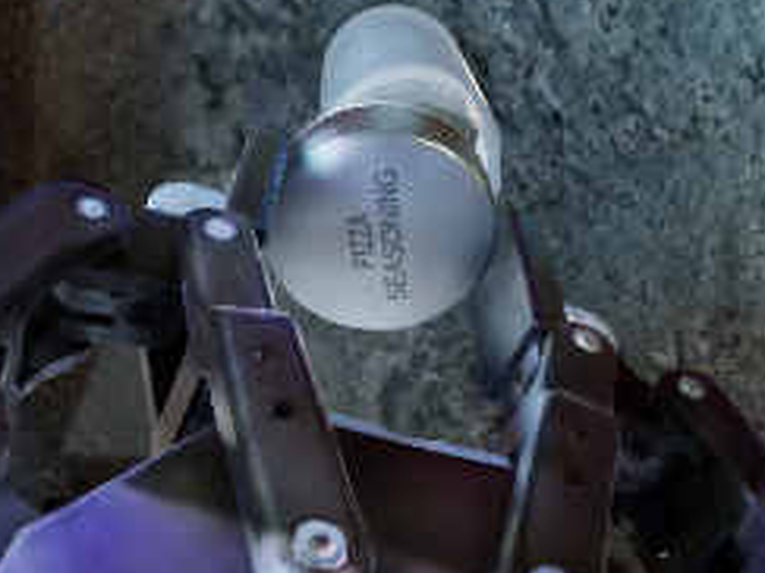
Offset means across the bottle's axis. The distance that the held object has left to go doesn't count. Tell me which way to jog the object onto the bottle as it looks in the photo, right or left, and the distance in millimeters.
Right, 8.1 millimeters
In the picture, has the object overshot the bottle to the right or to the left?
It has overshot to the left.
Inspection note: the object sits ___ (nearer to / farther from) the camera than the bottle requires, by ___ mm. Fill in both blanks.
Nearer to, 2.4 mm
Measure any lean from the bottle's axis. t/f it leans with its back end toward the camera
false
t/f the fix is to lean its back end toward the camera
true
